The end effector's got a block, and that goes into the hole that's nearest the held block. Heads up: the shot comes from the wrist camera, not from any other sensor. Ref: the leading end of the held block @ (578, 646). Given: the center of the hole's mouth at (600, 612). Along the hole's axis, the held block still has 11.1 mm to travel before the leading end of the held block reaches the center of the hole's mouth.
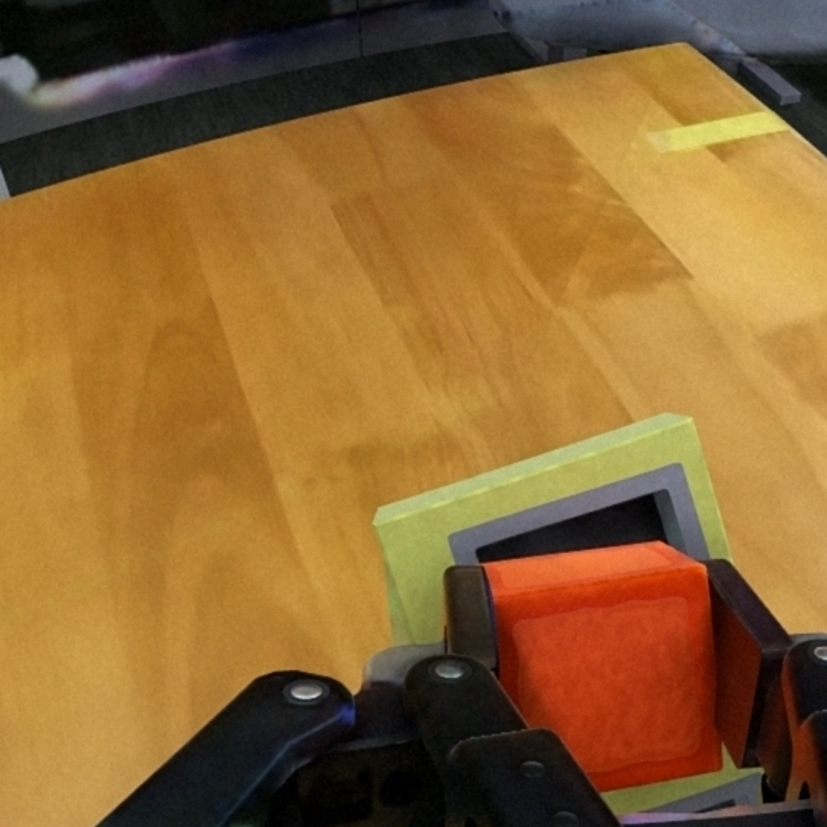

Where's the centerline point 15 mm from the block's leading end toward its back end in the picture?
(593, 667)
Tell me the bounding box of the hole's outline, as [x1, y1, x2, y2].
[472, 483, 719, 735]
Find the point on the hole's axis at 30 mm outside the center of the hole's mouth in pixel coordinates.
(630, 656)
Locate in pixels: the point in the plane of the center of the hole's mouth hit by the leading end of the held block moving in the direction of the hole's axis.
(570, 631)
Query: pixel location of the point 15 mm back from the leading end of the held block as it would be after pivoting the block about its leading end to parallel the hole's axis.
(590, 670)
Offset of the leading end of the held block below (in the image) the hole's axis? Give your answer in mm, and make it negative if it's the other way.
3.7
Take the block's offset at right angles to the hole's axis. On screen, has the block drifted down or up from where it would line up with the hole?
Down
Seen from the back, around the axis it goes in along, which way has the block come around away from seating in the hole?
Clockwise
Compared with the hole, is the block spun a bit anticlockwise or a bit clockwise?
clockwise
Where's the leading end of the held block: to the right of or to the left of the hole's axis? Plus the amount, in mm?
6.1 mm left
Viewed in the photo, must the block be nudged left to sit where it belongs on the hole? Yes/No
No
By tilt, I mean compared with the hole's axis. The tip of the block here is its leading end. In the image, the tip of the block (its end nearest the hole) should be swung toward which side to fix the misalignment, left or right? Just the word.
right
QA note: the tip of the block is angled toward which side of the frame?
Left
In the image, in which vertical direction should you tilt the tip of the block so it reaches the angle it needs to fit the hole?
Up
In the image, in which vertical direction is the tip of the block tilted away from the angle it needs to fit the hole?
Down
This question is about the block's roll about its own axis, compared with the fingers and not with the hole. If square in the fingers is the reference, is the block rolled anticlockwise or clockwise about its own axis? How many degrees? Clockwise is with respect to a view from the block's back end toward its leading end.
8° anticlockwise
